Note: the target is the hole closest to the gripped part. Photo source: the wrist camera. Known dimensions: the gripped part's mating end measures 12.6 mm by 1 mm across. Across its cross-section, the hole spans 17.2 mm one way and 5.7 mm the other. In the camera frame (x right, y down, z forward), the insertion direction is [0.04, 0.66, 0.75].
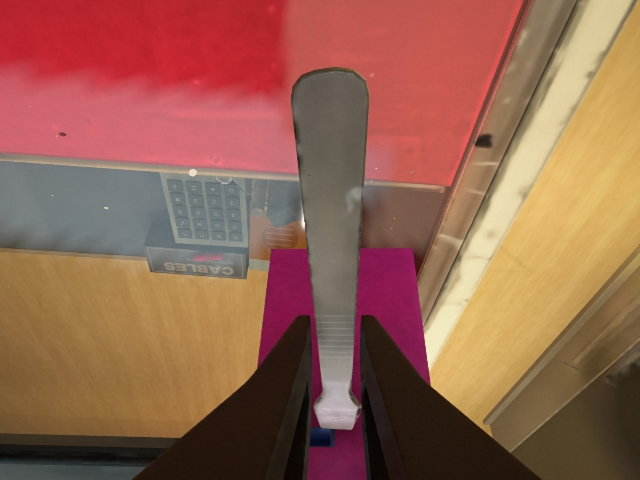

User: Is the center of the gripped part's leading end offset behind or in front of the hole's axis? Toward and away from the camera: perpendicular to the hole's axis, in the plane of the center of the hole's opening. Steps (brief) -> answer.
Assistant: Leading end at (337, 428), hole at (304, 436)
Gap along the axis ≈ 7.8 mm
Pushed straight in, it lands at (337, 437)
Its miss has a component of 4.3 px toward the viewer
Scale that way ≈ 3.09 px/mm
Offset = 4.3 / 3.09 = 1.4 mm
Final answer: In front
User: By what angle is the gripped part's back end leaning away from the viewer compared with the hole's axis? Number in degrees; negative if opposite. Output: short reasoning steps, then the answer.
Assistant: If it were straight, the gripped part would be seen about 20° from end-on
It's seen about 21° from end-on
Its back end leans 21 - 20 = 1° away from the viewer, so its leading end points toward the viewer
Final answer: 1
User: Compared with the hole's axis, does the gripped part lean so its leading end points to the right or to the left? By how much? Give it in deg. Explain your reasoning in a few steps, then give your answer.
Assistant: Leading end at (337, 428)
50 mm back along its center line: (334, 348)
If it were straight, that would be at (334, 351)
The difference has a component of 0.5 px to the right
At about 4.17 px/mm, that's 0.5 / 4.17 = 0.1 mm
Its back end leans asin(0.1 / 50) = 0° that way
Final answer: 0 deg
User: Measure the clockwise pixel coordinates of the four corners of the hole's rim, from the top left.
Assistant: (279, 427), (330, 428), (330, 445), (277, 445)
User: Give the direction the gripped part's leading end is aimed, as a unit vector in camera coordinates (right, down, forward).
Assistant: [0.04, 0.67, 0.74]
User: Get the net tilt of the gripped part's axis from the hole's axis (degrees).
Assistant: 1 deg
